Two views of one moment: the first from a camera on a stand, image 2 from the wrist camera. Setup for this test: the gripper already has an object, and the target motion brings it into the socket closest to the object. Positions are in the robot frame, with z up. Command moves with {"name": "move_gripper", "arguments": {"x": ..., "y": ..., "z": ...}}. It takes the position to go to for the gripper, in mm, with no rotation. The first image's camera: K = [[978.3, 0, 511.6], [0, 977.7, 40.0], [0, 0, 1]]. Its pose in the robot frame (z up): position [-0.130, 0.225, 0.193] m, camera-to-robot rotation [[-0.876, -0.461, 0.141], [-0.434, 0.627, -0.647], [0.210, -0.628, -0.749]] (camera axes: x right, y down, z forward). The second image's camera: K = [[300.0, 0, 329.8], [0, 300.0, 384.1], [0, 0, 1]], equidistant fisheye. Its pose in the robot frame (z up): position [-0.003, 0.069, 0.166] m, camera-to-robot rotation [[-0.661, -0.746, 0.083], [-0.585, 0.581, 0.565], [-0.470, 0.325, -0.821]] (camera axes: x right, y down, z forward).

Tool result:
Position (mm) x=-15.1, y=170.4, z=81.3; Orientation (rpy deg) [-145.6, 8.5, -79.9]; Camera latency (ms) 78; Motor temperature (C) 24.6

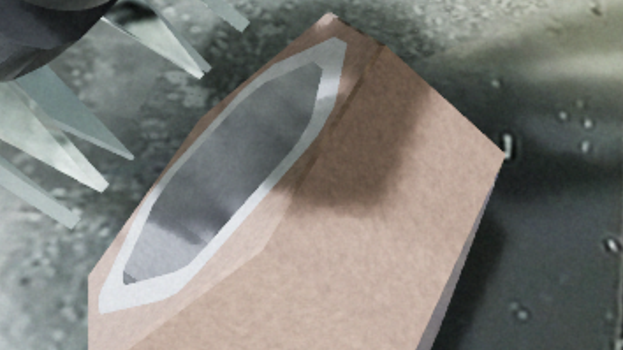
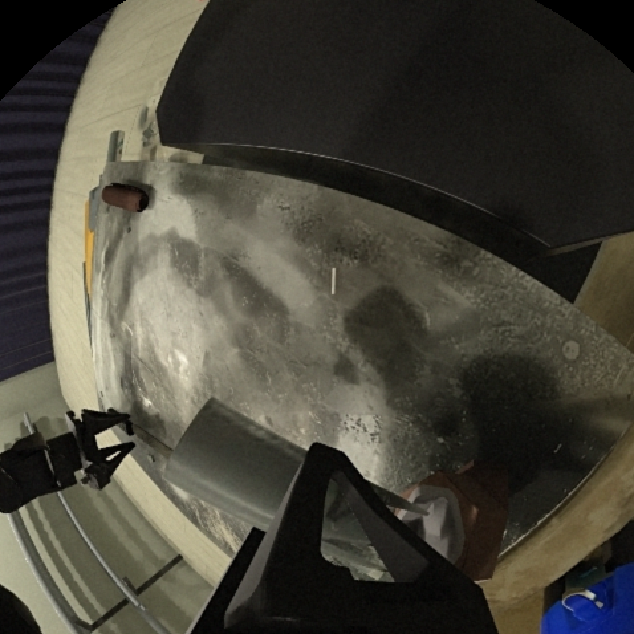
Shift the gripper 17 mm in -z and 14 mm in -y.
{"name": "move_gripper", "arguments": {"x": -15.1, "y": 156.4, "z": 64.3}}

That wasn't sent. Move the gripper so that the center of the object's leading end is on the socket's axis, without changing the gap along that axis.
{"name": "move_gripper", "arguments": {"x": -12.6, "y": 168.5, "z": 78.2}}
